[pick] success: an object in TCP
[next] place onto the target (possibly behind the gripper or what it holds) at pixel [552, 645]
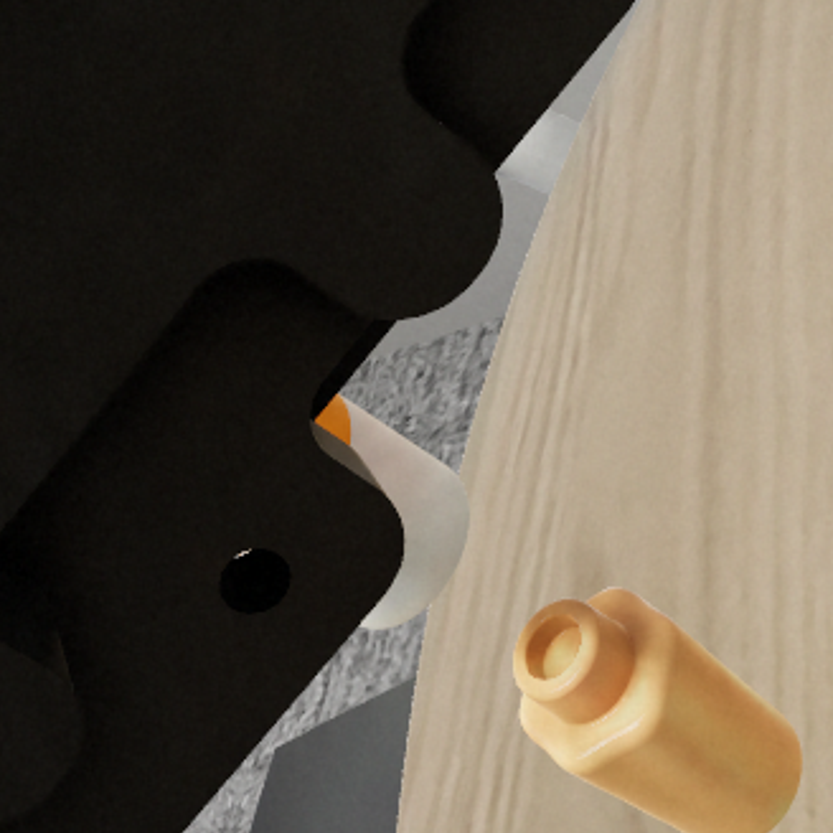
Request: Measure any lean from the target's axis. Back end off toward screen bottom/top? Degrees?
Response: Toward screen bottom, 2°
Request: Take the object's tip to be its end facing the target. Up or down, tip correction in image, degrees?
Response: Down 2°
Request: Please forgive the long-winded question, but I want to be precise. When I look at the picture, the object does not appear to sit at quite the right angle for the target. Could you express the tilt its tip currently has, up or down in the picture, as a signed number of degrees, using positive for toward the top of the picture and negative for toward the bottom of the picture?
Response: +2°
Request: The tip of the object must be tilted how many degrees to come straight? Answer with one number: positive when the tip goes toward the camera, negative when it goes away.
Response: +3°
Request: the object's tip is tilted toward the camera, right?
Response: no
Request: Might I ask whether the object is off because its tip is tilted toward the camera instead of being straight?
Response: No
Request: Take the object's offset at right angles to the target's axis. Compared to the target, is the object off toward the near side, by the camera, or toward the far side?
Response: Toward the far side, 4.1 mm.
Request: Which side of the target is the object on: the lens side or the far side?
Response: the far side
